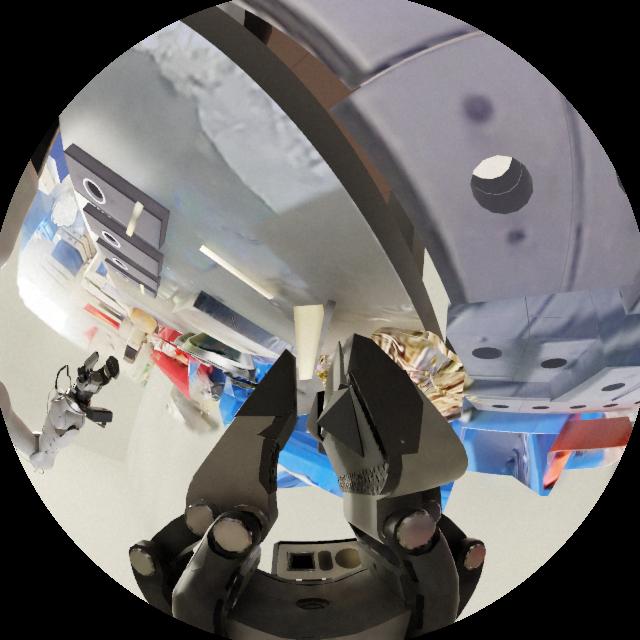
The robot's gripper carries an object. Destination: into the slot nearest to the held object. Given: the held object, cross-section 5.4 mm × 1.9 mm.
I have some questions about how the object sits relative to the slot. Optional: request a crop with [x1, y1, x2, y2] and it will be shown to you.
[240, 320, 340, 420]
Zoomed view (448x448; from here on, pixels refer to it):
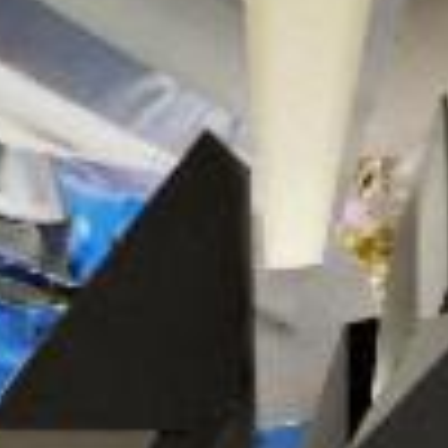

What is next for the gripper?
Swing the object's rear end 4° down in the image, pivoting on its leading end. Roll it 25° clockwise, as seen from its rear end. Move the object 2.5 mm left and 4.4 mm down in the image. Then guide it straight in.

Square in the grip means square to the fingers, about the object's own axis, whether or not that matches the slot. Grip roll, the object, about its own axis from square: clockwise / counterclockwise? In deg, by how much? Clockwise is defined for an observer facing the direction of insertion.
7° counterclockwise

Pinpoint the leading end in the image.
(292, 257)

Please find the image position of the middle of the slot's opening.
(271, 319)

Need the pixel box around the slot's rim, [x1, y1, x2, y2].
[246, 302, 296, 336]

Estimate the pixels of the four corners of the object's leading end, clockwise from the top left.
(264, 250), (318, 245), (320, 263), (266, 268)

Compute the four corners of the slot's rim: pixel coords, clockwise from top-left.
(252, 302), (296, 317), (290, 336), (246, 320)

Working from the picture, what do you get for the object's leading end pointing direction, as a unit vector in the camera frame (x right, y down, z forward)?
[-0.07, 0.42, 0.90]

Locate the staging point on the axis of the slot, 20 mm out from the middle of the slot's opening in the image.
(268, 309)

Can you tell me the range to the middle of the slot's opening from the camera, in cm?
13.6 cm

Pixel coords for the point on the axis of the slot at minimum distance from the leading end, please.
(266, 299)
